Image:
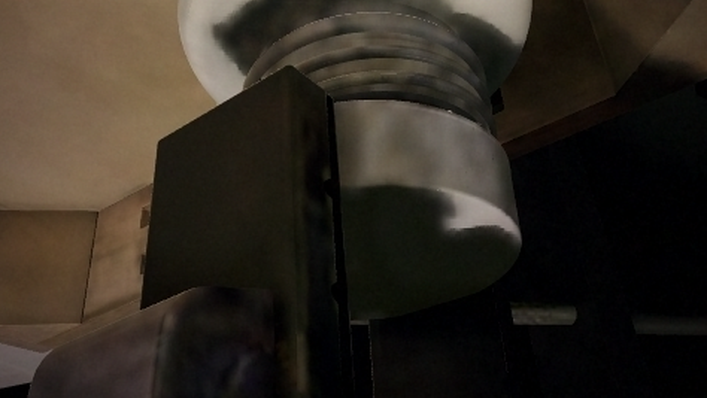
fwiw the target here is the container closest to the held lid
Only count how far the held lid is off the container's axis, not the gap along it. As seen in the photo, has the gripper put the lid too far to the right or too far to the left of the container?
It has put it too far to the left.
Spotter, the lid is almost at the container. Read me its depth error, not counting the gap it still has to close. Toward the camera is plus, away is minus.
+1.8 mm
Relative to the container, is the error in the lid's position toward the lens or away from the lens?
Toward the lens
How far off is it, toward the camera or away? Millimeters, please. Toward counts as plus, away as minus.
+1.8 mm
